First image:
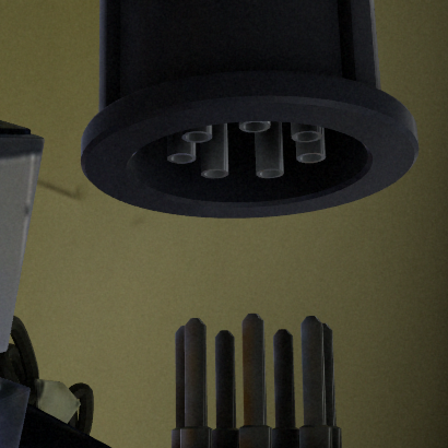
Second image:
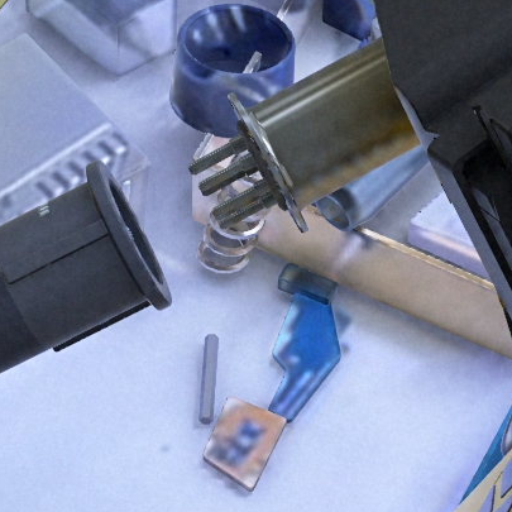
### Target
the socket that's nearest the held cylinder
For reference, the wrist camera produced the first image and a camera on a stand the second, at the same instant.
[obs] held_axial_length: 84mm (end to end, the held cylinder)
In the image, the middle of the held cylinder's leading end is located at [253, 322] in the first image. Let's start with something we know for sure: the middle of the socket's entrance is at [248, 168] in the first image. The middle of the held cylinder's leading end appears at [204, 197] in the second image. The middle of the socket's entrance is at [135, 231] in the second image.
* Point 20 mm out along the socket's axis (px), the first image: [255, 392]
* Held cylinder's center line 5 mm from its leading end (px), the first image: [254, 381]
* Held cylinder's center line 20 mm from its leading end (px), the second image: [300, 145]
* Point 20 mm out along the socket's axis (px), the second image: [233, 182]
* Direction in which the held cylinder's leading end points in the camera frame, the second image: [-0.88, 0.48, 0.02]
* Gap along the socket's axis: 14.1 mm
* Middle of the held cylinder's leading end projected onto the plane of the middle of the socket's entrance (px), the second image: [135, 231]
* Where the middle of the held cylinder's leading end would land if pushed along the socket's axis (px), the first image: [248, 168]

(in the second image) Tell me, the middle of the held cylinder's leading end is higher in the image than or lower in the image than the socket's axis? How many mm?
0.0 mm

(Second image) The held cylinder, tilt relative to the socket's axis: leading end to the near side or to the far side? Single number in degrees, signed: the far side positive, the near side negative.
-4

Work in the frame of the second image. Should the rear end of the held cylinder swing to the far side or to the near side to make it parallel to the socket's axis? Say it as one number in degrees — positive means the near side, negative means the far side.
4

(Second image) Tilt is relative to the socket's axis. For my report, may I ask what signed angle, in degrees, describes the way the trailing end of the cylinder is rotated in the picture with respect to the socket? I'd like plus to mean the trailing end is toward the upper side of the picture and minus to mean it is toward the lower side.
+2°

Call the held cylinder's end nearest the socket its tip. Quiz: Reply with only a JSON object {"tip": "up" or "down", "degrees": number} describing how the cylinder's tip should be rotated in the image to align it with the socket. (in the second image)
{"tip": "up", "degrees": 2}

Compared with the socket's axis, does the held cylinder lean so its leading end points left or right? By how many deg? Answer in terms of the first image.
1° right
